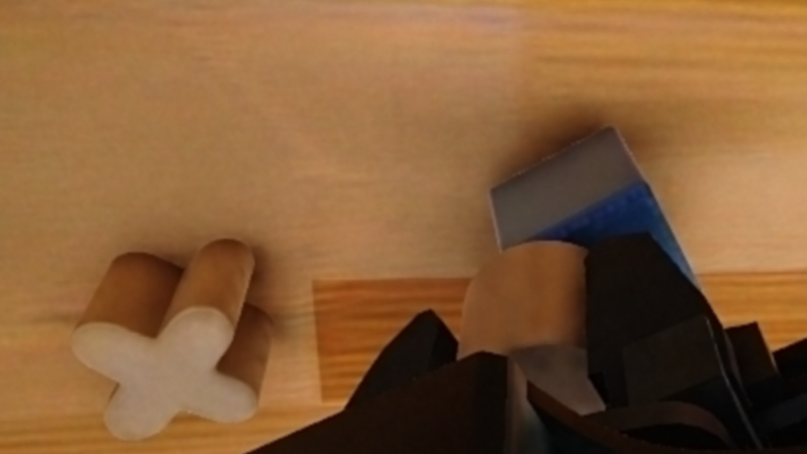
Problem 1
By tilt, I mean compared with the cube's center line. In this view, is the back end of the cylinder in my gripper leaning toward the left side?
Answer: Yes

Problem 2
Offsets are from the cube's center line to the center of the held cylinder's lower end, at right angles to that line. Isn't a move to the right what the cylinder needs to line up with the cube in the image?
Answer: Yes

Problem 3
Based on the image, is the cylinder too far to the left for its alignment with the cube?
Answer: Yes

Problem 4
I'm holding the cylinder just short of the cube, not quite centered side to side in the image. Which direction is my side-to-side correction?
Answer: Rightward.

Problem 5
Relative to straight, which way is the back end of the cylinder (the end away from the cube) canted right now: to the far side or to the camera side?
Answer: Camera side

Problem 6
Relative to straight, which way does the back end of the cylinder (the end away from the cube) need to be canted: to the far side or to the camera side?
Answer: Far side

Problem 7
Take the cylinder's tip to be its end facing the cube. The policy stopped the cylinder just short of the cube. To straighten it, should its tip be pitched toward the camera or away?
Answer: Its tip should be pitched toward the camera.
